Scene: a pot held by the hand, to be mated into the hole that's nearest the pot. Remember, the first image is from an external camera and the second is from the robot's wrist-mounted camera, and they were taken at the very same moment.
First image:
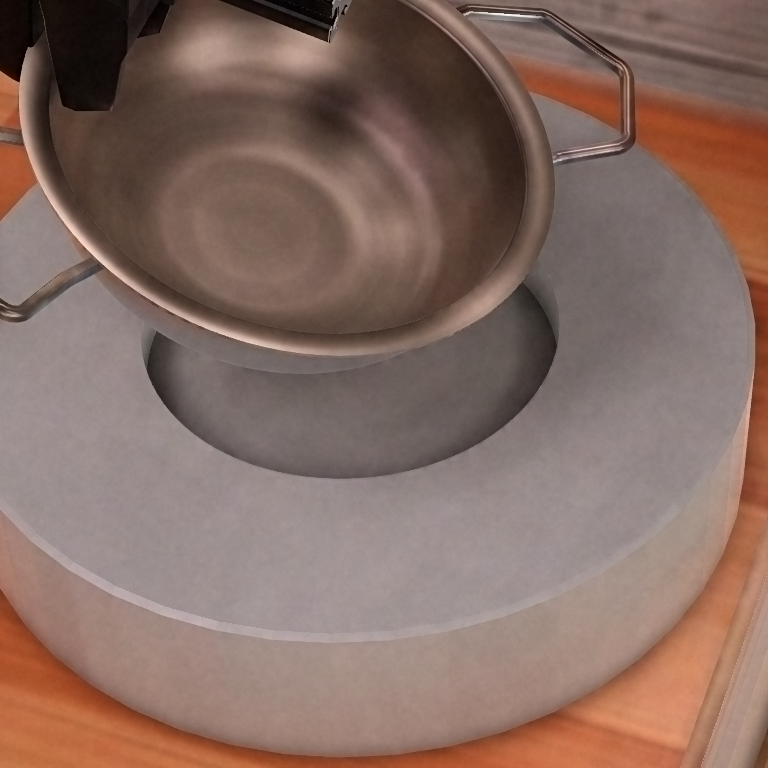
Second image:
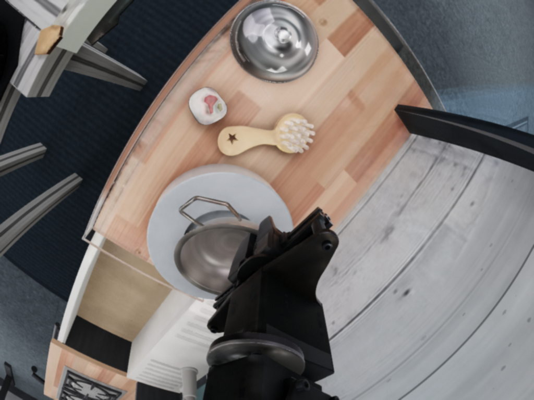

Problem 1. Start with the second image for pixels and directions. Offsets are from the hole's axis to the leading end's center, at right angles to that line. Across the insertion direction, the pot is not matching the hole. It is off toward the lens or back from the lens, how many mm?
Toward the lens, 12.8 mm.

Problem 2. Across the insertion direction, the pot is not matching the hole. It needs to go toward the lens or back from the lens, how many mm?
Back from the lens, 12.8 mm.

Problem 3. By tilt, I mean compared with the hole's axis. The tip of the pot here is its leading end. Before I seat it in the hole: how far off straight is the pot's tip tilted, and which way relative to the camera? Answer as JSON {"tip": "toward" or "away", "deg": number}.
{"tip": "toward", "deg": 12.9}

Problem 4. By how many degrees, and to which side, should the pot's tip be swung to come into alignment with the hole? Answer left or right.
13.6 degrees, left

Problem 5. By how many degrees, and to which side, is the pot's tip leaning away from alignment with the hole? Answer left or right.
13.6 degrees, right

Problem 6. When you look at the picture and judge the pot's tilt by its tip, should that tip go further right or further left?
The tip should go further left.

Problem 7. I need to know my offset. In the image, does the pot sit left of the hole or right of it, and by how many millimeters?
Right of it, 11.7 mm
